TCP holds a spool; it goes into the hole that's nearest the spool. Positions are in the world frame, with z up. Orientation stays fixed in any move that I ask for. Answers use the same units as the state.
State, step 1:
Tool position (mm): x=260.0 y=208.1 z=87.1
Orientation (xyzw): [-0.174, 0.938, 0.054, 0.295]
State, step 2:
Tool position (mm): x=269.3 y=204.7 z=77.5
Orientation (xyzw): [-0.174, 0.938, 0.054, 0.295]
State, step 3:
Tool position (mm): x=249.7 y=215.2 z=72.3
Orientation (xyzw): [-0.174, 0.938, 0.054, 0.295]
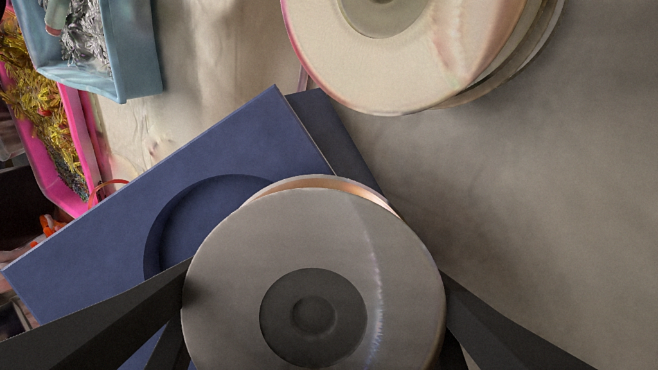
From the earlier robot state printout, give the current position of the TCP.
x=249.7 y=215.2 z=72.3
